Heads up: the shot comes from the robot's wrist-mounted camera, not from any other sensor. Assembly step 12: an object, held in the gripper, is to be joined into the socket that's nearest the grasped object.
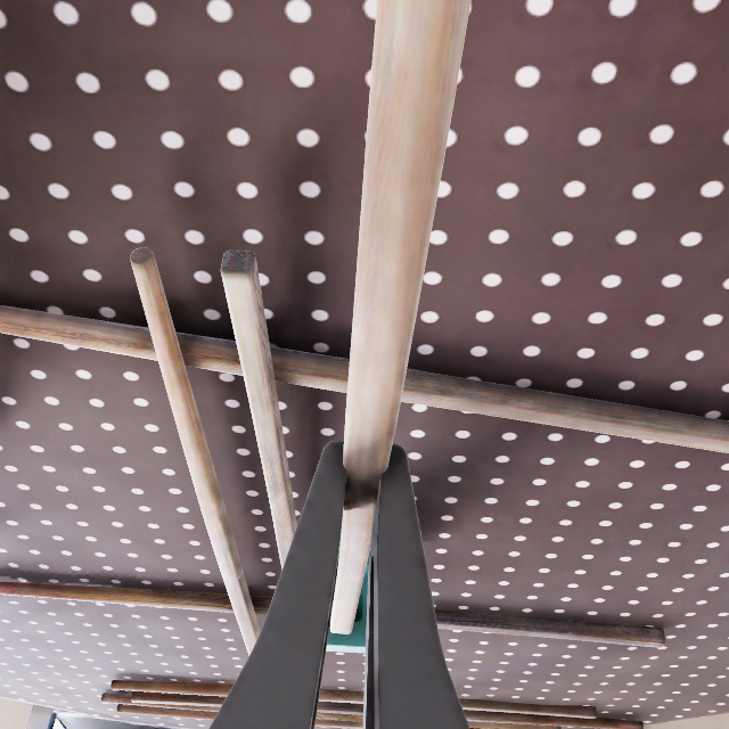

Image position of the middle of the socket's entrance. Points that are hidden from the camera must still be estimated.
(346, 603)
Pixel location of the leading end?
(341, 622)
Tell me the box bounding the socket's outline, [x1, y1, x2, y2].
[328, 585, 363, 622]
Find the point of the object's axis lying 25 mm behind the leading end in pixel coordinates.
(343, 605)
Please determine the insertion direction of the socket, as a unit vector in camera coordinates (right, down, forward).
[0.01, 0.39, 0.92]
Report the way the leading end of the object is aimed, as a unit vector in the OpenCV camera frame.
[-0.05, 0.46, 0.88]
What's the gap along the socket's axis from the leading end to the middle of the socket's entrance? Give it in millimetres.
Can't tell exactly when looking along the axis: probably 0 to 6 mm. A look from the side would settle it.
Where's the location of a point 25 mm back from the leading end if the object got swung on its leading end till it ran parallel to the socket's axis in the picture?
(337, 613)
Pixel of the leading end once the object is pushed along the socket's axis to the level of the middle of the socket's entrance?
(341, 623)
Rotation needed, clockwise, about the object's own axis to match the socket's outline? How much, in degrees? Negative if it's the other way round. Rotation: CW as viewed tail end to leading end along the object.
-2
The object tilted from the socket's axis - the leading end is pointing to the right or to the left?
left
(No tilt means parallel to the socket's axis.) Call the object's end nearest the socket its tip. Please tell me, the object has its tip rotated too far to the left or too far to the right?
Too far to the left.
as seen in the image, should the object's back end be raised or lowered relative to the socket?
it should be lowered.
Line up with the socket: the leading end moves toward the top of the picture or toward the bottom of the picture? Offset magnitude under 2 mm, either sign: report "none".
up
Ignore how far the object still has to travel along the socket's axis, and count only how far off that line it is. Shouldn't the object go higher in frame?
Yes
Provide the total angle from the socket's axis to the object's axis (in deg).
6
